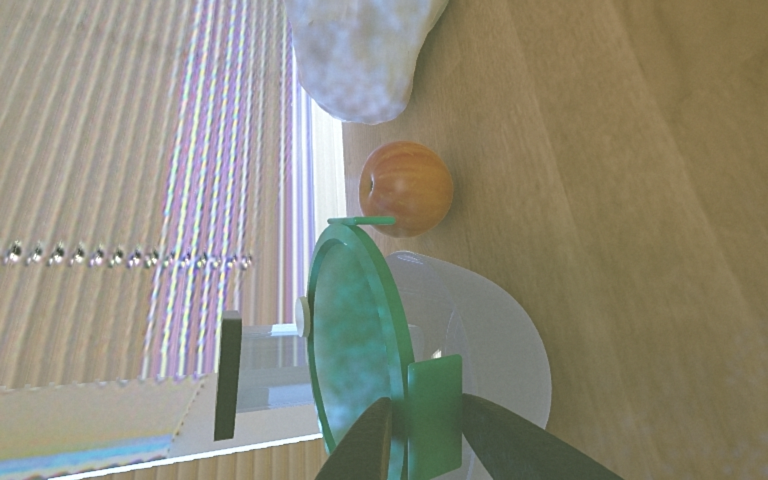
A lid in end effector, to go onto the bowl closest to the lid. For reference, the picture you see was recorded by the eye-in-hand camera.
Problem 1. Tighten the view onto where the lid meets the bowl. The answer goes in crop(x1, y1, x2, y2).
crop(200, 10, 670, 480)
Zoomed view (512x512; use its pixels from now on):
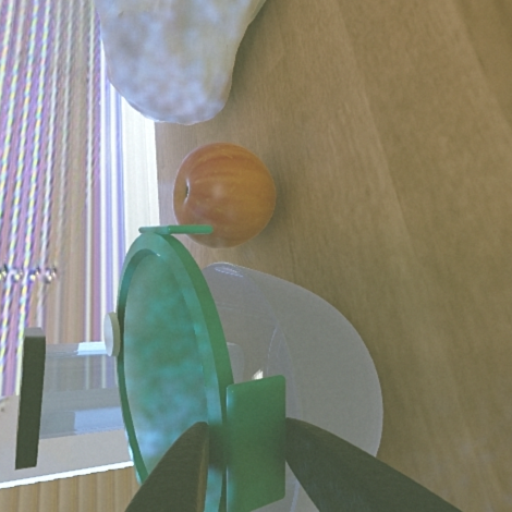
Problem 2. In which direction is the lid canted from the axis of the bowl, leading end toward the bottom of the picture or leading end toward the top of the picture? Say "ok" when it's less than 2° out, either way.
Up
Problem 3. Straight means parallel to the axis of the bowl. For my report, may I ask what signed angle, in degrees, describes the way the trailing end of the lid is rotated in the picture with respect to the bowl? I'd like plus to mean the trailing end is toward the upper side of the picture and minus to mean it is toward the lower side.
-5.7°
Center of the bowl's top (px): (213, 396)
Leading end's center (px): (194, 369)
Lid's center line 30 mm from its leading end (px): (138, 379)
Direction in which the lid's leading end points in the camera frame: [0.90, -0.03, 0.44]
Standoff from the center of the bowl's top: 0.9 cm
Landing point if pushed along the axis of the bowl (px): (210, 368)
